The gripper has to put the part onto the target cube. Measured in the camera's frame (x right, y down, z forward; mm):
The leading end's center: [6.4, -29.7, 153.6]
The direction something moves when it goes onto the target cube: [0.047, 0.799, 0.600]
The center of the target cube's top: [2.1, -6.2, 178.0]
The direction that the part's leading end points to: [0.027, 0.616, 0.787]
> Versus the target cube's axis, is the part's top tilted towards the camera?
yes
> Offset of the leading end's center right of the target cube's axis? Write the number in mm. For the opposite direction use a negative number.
+6.0
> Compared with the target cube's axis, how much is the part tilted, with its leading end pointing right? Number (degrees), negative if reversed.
-1
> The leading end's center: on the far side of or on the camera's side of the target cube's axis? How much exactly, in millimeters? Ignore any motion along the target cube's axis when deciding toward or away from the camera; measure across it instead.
camera's side, 5.5 mm
